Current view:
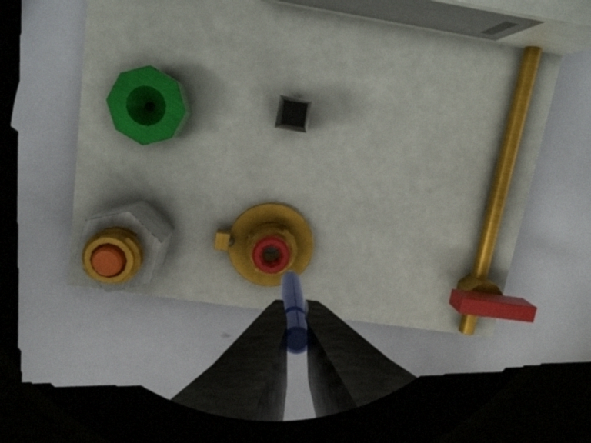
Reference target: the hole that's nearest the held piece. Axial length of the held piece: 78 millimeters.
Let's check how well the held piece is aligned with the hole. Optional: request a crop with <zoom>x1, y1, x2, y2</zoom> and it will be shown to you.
<zoom>240, 220, 340, 320</zoom>
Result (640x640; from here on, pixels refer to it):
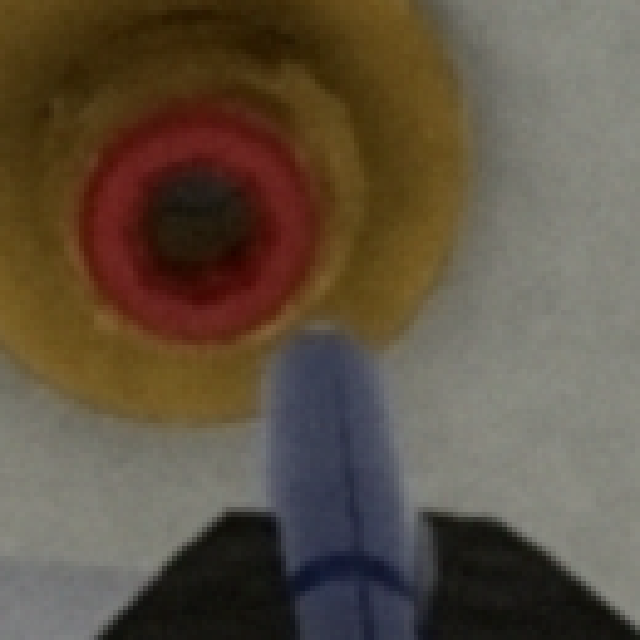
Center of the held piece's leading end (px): [319, 348]
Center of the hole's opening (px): [199, 231]
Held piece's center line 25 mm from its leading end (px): [329, 448]
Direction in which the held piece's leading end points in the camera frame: [-0.04, -0.12, 0.99]
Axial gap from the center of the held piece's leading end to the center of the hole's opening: 25.6 mm
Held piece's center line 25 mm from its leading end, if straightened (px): [340, 480]
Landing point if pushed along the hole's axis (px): [301, 243]

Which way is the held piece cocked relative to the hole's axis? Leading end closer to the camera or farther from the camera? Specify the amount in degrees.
5 deg farther

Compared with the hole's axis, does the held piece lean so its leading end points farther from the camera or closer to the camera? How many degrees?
5 deg farther

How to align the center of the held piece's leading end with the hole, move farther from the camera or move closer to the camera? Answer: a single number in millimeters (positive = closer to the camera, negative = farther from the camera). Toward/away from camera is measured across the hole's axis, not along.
1.7

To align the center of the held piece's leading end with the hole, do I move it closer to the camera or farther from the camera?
Closer

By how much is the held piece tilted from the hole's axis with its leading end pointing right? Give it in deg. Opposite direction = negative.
1

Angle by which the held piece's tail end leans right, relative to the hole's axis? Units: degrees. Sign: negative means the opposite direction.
-1

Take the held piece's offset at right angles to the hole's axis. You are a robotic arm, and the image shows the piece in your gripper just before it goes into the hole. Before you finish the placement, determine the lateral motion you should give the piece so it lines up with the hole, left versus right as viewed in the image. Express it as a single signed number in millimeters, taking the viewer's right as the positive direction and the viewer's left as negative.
-7.4 mm

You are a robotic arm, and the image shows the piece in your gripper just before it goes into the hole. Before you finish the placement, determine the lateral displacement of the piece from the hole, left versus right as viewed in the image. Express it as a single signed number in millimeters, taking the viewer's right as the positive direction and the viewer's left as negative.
+7.4 mm
